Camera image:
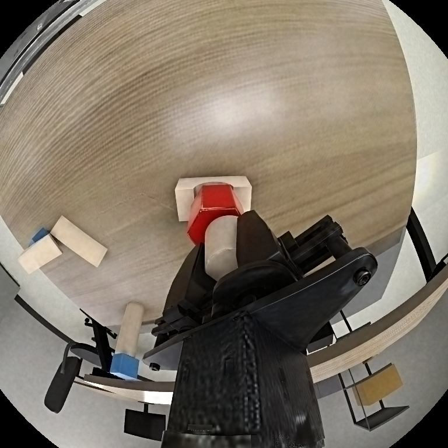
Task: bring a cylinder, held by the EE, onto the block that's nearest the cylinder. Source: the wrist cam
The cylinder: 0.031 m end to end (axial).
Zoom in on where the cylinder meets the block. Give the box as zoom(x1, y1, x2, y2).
zoom(150, 190, 280, 320)
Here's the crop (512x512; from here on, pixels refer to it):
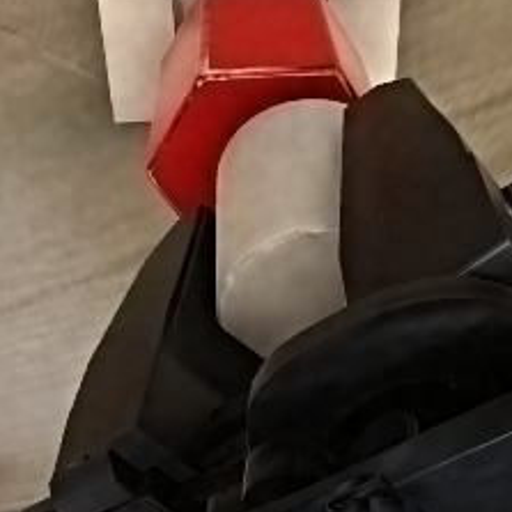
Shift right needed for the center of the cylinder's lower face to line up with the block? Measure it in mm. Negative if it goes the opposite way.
-5.8
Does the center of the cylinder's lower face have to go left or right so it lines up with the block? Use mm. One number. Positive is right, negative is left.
-5.8
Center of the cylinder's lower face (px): [308, 176]
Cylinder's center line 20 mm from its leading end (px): [321, 259]
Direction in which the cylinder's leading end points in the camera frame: [-0.07, -0.52, 0.85]
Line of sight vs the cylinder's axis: 35°
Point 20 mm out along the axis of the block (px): [279, 253]
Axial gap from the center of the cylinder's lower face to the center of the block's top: 2.9 mm
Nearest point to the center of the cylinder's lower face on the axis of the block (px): [272, 183]
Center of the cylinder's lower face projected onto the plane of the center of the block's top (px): [306, 166]
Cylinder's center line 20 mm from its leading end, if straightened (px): [322, 259]
